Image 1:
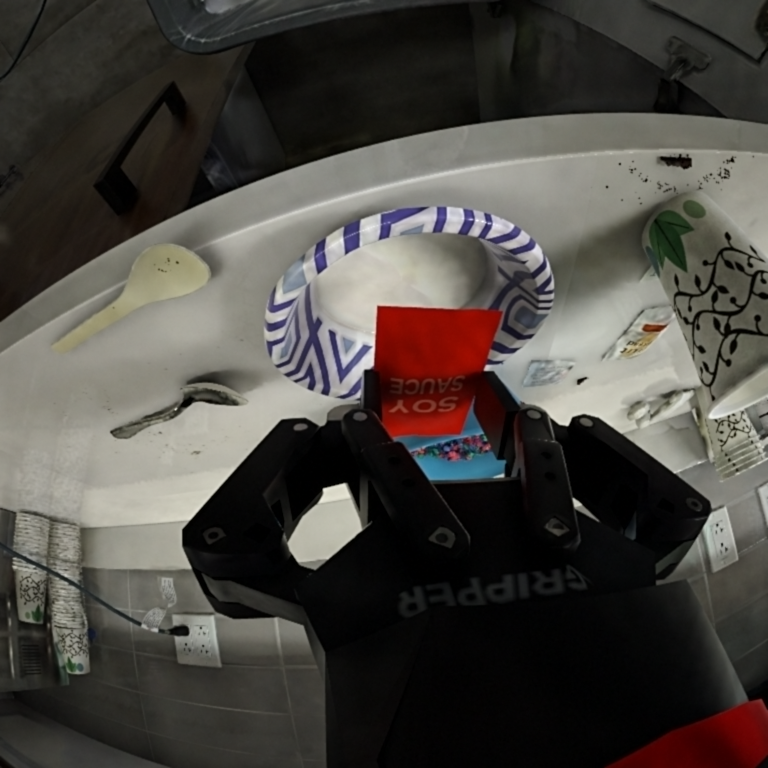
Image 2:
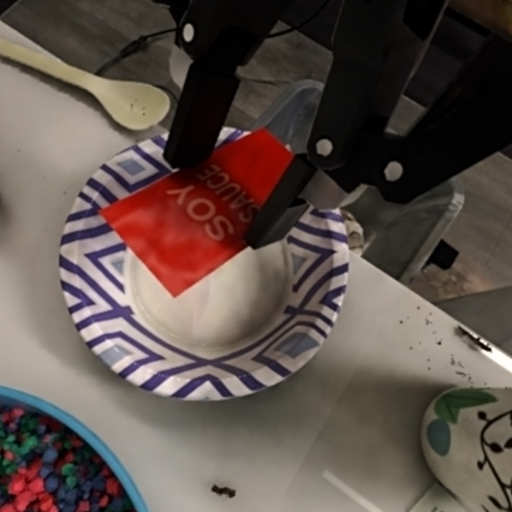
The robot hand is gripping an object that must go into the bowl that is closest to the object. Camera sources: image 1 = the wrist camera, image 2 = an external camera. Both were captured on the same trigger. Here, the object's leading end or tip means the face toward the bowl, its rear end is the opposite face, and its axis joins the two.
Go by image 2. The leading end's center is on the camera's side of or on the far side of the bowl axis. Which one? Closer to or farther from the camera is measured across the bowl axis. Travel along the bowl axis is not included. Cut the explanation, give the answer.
Far side
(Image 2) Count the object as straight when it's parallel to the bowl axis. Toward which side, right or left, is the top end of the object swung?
right
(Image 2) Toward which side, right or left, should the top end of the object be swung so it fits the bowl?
left
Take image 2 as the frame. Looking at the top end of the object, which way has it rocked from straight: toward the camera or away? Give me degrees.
Away from the camera, 12°
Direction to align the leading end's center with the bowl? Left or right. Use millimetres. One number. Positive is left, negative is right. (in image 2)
7
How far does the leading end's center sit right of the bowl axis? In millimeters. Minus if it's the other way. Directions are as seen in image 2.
7
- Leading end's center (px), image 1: (426, 383)
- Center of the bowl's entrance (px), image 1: (415, 333)
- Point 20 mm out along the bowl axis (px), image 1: (423, 367)
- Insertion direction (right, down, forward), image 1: [-0.15, -0.88, 0.46]
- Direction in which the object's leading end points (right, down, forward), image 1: [-0.04, -0.78, 0.63]
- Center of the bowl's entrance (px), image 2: (209, 249)
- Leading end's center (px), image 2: (223, 202)
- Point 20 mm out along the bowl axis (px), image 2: (208, 235)
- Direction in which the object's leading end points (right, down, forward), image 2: [-0.11, 0.42, 0.90]
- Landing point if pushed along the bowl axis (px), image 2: (222, 231)
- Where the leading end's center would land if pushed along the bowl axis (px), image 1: (412, 320)
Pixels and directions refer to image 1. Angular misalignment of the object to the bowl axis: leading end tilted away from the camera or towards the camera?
Away
